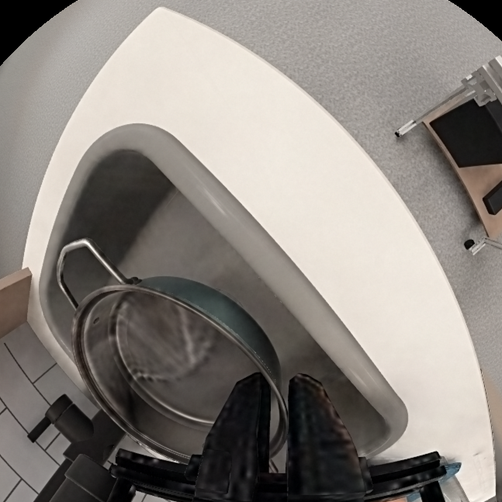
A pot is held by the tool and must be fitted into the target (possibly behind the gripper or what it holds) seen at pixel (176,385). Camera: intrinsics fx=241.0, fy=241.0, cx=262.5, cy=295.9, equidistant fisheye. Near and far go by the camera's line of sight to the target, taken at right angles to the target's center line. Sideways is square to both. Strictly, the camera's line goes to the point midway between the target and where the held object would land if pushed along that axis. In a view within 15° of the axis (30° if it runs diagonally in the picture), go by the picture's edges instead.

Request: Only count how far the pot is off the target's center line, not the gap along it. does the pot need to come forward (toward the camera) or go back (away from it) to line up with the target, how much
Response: back, 27 mm
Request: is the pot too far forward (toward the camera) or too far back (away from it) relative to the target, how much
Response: too far forward, 27 mm
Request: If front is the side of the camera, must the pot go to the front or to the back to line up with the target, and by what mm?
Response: To the back, 27 mm.
